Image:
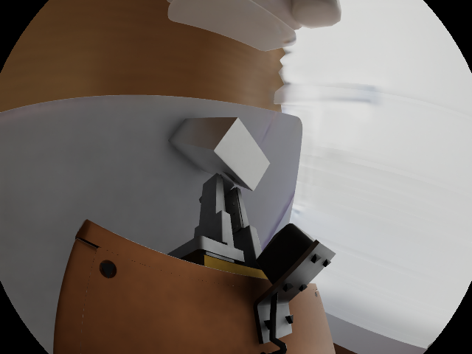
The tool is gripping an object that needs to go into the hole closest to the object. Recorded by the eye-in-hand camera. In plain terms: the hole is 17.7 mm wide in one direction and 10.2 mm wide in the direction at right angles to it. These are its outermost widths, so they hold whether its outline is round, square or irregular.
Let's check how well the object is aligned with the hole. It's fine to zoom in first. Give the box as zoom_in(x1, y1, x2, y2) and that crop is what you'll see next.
zoom_in(180, 130, 280, 230)
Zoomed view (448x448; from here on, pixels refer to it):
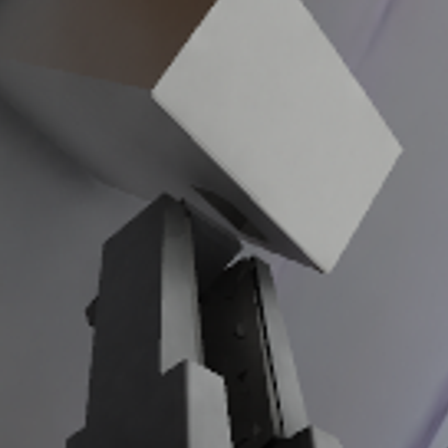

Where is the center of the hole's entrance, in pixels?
(232,215)

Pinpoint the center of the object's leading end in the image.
(215,225)

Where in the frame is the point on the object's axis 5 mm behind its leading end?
(196,245)

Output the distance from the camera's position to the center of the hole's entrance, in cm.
14.5 cm

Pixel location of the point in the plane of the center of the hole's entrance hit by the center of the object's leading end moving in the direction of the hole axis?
(225,208)

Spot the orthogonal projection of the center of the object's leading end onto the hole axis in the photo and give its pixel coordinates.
(222,232)

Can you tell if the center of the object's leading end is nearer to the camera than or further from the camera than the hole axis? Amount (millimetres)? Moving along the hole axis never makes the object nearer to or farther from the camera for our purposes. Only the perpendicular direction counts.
Can't tell exactly from this view: probably between 8.0 mm nearer and 5.0 mm further. A closer look or another angle would help.

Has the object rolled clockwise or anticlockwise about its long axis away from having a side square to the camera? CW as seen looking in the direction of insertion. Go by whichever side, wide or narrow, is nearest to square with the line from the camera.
Clockwise

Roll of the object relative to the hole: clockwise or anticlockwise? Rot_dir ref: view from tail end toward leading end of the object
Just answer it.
Anticlockwise

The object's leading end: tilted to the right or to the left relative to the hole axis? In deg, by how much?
9° right

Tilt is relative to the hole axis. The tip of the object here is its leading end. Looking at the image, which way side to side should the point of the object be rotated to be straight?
Left

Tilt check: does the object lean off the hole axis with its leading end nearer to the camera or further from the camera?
Nearer

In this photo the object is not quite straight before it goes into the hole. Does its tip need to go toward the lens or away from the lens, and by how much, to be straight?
Away from the lens, 21°

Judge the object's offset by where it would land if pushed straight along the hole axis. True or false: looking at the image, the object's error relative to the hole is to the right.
False

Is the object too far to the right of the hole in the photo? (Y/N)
N
